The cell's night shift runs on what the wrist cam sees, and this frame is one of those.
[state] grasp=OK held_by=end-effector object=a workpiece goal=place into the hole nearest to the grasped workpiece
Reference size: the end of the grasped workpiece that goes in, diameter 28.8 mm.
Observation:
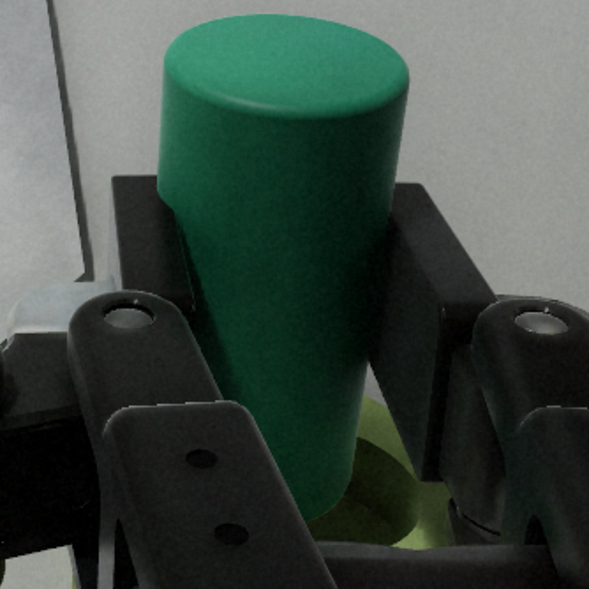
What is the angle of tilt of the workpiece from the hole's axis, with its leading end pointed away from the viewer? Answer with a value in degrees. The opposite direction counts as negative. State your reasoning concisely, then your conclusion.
If it were straight, the workpiece would be seen about 58° from end-on
It's seen about 50° from end-on
Its tail end leans 58 - 50 = 8° toward the viewer, so its leading end points away from the viewer
Answer: +8
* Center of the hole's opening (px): (299, 482)
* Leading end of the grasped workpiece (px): (245, 461)
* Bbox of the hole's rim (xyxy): [179, 418, 421, 557]
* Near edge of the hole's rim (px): (293, 555)
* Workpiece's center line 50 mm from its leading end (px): (278, 142)
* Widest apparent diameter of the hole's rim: 245 px
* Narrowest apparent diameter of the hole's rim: 133 px
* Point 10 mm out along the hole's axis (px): (307, 419)
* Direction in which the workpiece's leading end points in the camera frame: [-0.01, 0.88, 0.47]
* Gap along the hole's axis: 1.9 mm
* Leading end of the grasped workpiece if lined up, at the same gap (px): (300, 470)
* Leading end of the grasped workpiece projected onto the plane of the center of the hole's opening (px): (244, 472)
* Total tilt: 8°
